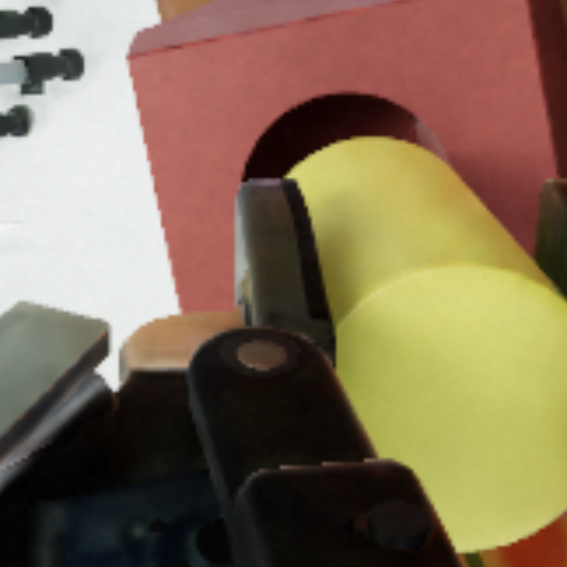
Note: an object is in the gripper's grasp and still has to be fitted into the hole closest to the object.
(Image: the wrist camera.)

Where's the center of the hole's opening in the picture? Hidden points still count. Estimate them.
(346, 197)
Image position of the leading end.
(370, 243)
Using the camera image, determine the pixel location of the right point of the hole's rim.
(454, 199)
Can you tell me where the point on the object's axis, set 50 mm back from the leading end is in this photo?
(441, 377)
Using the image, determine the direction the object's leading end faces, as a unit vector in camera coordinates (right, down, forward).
[0.05, -0.18, 0.98]
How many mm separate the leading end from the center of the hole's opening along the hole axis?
Hard to tell from nearly end-on: probably 6 to 29 mm. A side view would help.
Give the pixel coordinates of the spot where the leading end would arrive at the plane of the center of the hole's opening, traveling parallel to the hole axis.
(356, 215)
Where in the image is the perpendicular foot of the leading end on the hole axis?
(359, 223)
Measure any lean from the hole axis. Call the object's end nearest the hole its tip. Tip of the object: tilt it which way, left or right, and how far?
2° to the right
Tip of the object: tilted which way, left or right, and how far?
2° to the left
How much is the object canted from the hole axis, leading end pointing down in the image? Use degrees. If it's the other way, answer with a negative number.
-3
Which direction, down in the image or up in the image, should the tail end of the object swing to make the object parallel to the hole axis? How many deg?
Up, 3°
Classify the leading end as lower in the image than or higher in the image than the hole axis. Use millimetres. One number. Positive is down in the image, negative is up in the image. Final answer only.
2.7
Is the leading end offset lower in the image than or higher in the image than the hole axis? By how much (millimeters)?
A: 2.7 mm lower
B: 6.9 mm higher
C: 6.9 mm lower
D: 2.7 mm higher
A
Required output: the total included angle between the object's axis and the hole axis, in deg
3°
